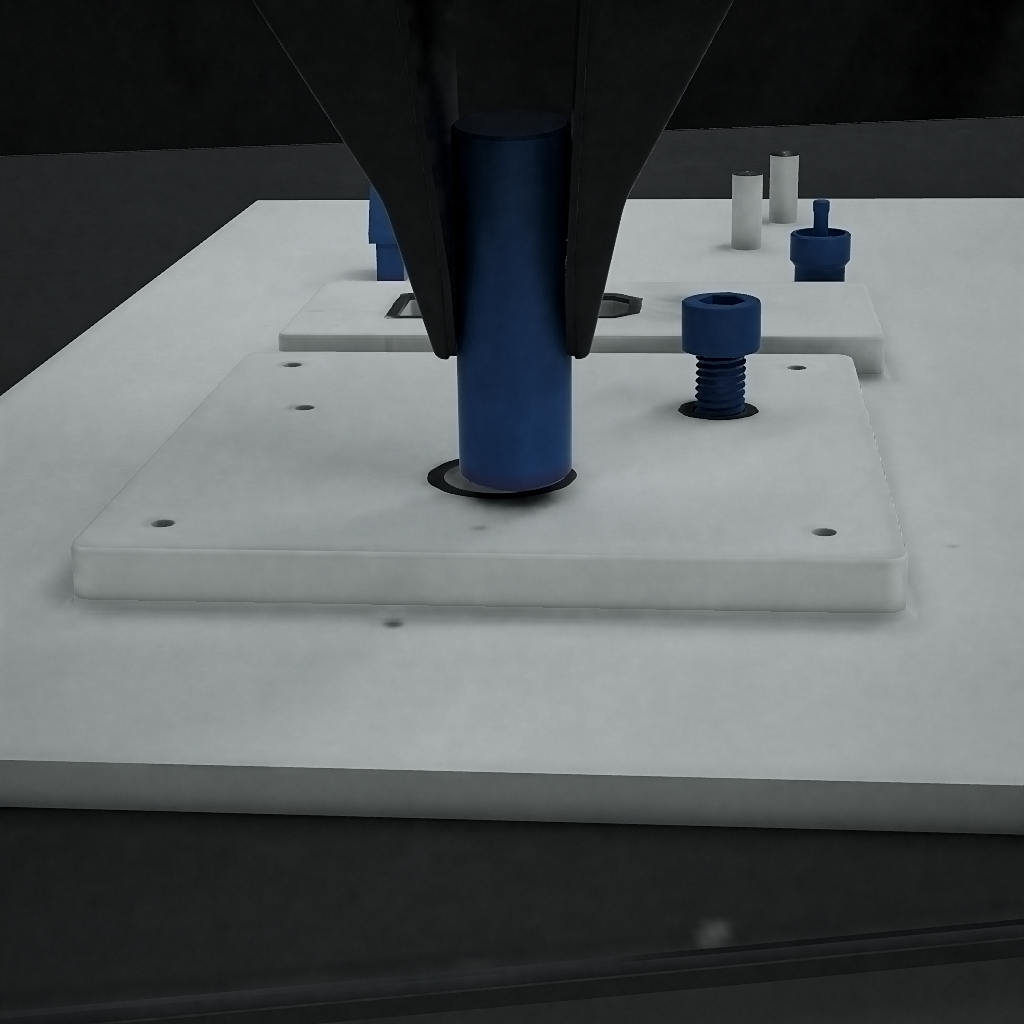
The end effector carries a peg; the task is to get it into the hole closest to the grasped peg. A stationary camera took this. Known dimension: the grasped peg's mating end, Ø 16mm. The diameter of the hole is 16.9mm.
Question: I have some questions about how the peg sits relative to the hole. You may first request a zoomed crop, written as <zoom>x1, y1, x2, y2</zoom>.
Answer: <zoom>210, 0, 800, 590</zoom>
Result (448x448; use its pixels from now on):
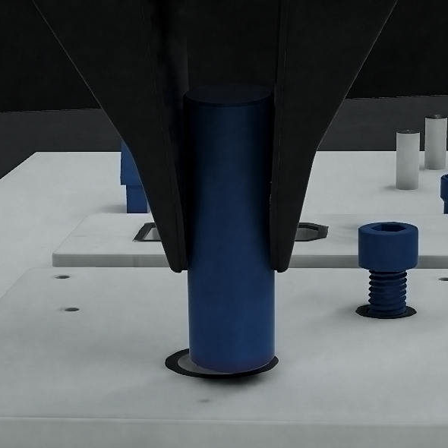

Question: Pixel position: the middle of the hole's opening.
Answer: (221,361)

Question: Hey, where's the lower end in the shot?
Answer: (232,356)

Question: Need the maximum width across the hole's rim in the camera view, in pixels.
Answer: 88 px

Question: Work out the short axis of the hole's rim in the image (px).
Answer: 26 px

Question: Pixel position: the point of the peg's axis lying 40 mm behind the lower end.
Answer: (227,148)

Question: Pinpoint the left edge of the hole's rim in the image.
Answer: (177,362)

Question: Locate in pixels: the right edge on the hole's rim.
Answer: (266,360)

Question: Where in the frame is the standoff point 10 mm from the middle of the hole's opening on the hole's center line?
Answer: (220,311)

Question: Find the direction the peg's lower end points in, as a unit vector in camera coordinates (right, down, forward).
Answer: [0.02, 0.91, 0.42]

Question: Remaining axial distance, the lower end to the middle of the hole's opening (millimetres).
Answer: 3.7 mm

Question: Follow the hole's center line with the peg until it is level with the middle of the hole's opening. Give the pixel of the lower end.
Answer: (232,375)

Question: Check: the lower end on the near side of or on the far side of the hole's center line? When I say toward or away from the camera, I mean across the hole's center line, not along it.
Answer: near side

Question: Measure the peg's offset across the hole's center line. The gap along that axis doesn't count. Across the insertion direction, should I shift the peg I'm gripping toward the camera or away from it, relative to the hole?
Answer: I should shift it away from the camera.

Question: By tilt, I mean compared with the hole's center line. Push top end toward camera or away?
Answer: away

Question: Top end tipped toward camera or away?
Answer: toward

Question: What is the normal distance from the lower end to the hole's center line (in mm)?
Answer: 9.6 mm
